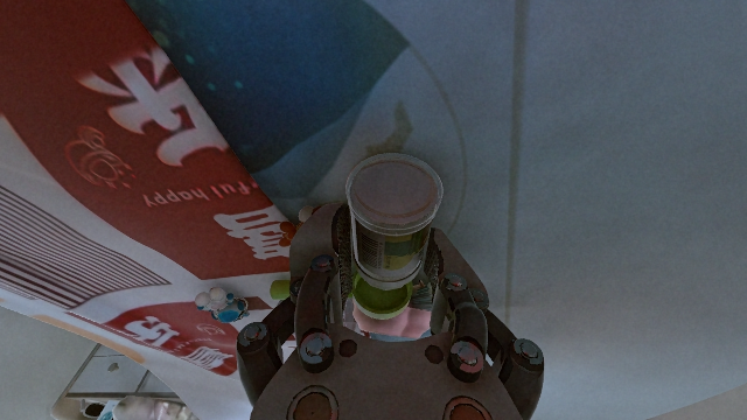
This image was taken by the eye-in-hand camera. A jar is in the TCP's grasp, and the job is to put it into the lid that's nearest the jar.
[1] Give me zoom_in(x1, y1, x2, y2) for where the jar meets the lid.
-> zoom_in(270, 110, 490, 330)
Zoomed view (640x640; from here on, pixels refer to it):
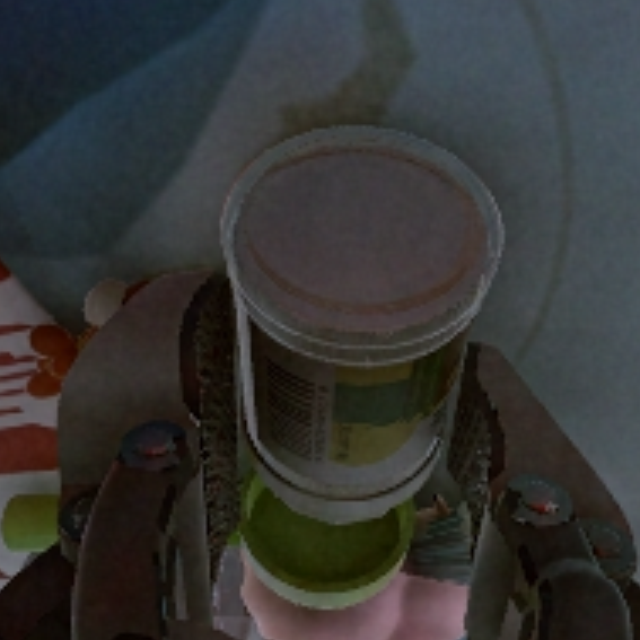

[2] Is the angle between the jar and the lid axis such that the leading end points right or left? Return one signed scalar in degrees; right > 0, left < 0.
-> 0

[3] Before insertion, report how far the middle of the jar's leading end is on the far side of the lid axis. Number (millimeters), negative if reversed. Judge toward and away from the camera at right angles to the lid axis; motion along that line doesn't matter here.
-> 2.3

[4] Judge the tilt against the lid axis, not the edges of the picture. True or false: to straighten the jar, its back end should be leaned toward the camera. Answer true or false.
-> false

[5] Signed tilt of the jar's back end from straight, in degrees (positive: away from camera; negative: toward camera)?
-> -6°
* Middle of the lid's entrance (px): (325, 506)
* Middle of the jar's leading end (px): (339, 444)
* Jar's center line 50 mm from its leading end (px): (352, 311)
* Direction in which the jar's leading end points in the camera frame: [-0.01, 0.61, 0.79]
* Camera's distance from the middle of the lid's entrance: 20.4 cm
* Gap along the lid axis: 23.9 mm
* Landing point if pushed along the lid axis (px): (334, 498)
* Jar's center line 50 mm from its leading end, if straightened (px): (354, 289)
